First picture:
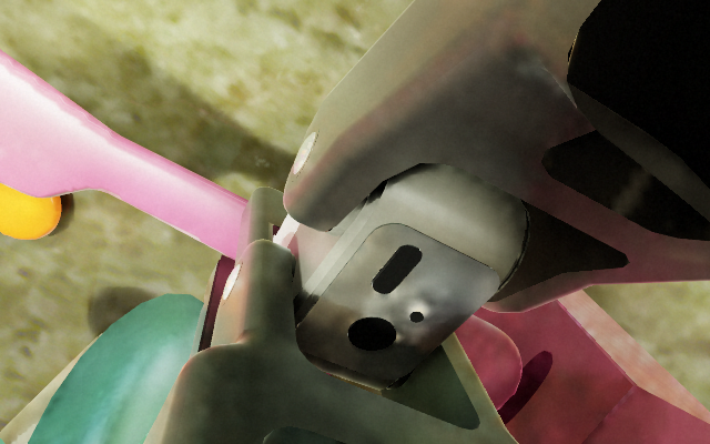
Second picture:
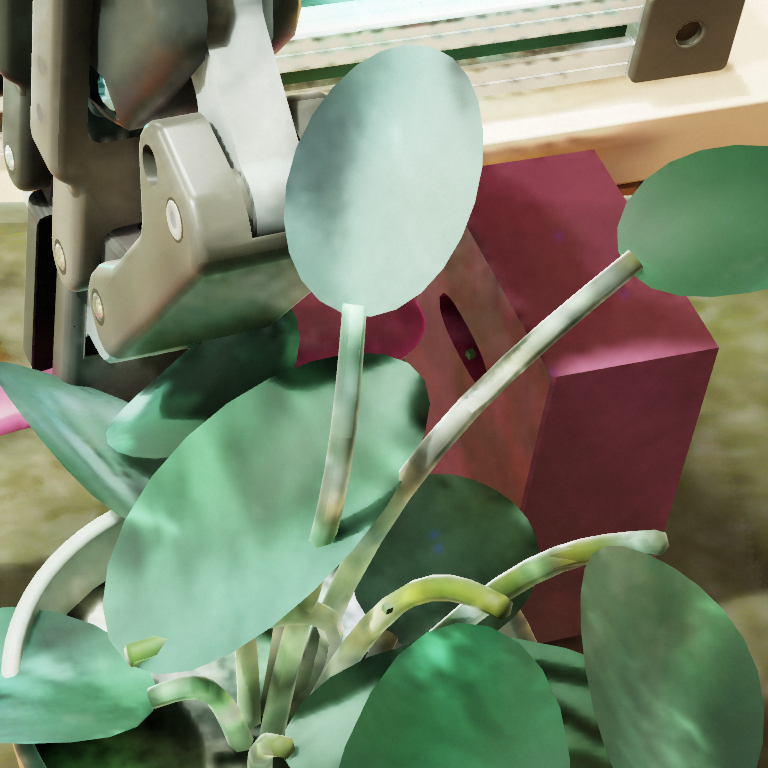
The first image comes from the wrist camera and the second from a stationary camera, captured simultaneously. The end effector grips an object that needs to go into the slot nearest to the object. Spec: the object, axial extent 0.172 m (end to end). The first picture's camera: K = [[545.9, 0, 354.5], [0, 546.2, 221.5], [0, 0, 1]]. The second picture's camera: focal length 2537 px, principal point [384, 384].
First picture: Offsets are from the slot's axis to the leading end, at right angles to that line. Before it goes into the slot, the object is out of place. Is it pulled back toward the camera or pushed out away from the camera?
Pulled back
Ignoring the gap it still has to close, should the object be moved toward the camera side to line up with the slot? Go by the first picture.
No
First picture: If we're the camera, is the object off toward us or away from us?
toward us
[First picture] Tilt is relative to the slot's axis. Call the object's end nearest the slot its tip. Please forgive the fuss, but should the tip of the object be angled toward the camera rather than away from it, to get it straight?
No
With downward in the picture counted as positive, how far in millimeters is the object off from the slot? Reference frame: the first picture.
+2 mm
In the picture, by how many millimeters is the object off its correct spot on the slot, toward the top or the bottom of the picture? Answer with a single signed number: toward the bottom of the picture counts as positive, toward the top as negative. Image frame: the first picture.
+2 mm
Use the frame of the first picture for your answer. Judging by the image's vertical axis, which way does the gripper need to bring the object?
Up
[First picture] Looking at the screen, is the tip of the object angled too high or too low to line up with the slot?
Too low
